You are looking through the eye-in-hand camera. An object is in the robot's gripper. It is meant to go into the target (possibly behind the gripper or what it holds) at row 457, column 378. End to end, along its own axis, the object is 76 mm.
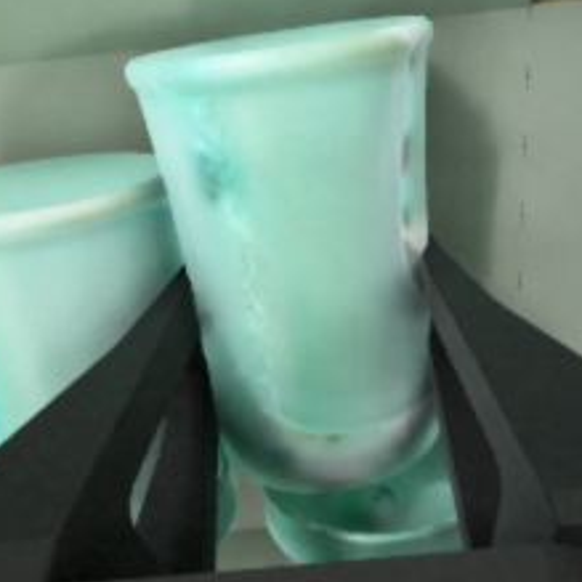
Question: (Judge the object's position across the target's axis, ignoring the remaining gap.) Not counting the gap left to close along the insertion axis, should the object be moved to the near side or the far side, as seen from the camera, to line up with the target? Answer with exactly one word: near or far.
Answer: near
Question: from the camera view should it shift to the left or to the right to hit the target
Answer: to the right
